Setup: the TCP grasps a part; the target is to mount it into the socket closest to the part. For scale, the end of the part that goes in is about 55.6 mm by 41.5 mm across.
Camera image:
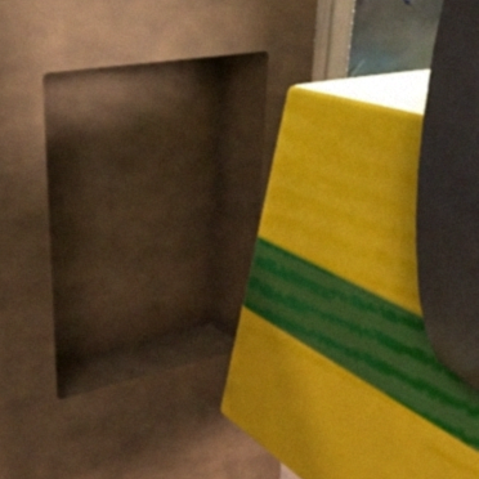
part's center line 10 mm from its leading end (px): (397, 268)
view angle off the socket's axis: 39°
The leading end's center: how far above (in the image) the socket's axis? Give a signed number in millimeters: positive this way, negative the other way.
7.8
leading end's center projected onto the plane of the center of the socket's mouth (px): (261, 219)
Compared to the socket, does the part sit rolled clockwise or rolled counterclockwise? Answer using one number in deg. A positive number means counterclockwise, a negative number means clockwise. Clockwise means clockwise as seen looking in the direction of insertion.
-1
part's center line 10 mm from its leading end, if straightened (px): (394, 260)
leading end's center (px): (337, 243)
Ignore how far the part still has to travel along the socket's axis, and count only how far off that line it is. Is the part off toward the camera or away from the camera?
away from the camera
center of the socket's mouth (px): (161, 228)
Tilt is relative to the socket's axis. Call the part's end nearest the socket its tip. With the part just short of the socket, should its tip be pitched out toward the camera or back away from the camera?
Back away from the camera
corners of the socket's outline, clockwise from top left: (42, 72), (269, 50), (251, 346), (57, 400)
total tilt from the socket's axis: 11°
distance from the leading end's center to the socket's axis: 22.6 mm
